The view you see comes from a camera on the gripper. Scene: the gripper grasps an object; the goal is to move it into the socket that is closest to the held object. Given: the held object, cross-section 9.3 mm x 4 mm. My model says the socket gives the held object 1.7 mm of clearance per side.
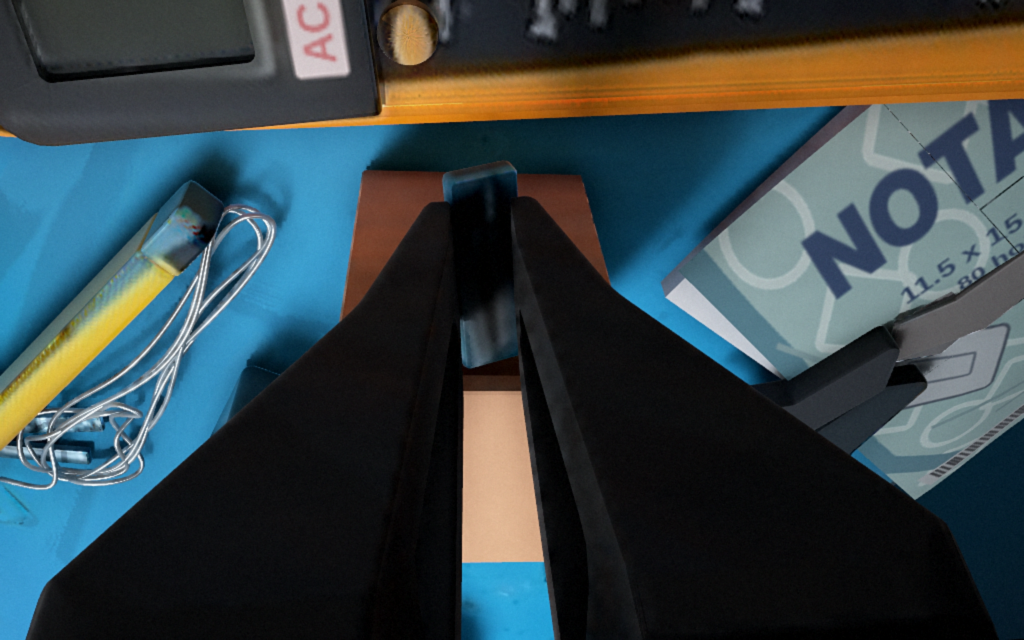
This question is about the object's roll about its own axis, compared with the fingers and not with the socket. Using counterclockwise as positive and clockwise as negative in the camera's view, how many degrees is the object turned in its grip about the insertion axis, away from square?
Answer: +19°
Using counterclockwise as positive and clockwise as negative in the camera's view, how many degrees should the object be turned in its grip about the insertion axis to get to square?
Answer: -19°
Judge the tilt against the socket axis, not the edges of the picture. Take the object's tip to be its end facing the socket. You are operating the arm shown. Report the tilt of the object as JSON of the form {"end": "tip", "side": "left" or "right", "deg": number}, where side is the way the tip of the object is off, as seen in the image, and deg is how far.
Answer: {"end": "tip", "side": "right", "deg": 5}
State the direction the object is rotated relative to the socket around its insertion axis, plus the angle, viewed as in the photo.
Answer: counterclockwise, 18°
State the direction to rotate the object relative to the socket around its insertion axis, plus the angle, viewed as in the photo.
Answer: clockwise, 18°
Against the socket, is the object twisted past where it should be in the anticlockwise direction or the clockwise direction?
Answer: anticlockwise
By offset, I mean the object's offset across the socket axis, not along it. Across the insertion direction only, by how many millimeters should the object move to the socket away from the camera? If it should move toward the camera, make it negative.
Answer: +3 mm
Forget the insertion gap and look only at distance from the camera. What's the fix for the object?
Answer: Move it away from the camera.
